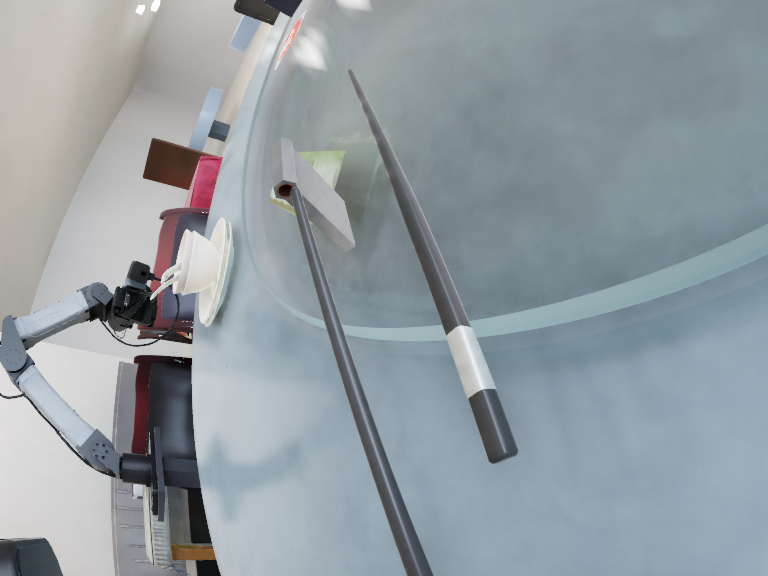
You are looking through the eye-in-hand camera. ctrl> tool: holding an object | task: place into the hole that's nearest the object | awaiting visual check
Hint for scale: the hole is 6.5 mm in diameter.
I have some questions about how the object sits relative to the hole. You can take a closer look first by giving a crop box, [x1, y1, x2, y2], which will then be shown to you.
[240, 160, 340, 260]
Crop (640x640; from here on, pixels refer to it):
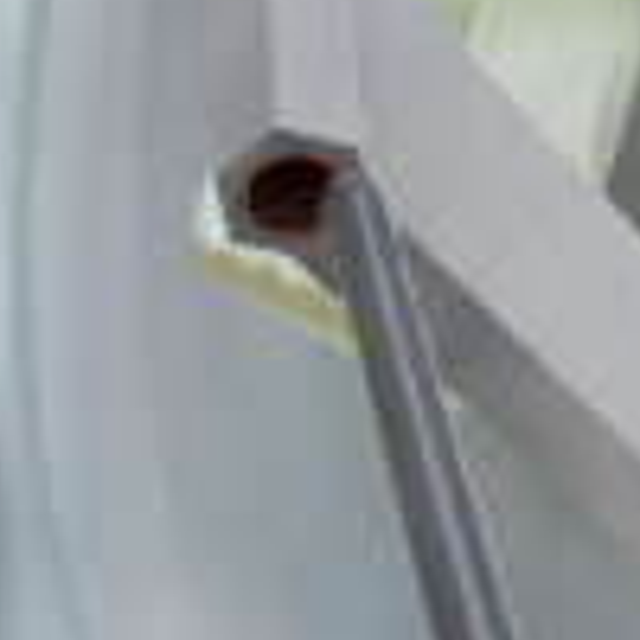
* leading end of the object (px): [348, 188]
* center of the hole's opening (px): [293, 195]
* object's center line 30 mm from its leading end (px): [444, 535]
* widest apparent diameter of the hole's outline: 95 px
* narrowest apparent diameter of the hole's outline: 76 px
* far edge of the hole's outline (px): [297, 233]
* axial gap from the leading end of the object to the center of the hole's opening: 1.2 mm
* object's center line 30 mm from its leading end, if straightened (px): [383, 489]
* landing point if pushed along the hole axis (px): [347, 178]

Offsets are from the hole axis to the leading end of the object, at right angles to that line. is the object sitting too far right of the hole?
yes

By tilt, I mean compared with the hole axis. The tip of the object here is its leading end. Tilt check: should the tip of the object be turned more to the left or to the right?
right

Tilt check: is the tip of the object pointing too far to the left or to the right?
left

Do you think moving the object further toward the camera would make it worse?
Yes

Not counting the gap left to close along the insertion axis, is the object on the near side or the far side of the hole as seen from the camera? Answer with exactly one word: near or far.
near

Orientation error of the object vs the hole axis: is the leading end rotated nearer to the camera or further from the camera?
nearer

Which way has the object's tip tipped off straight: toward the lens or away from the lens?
Toward the lens, by 10°.
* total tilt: 12°
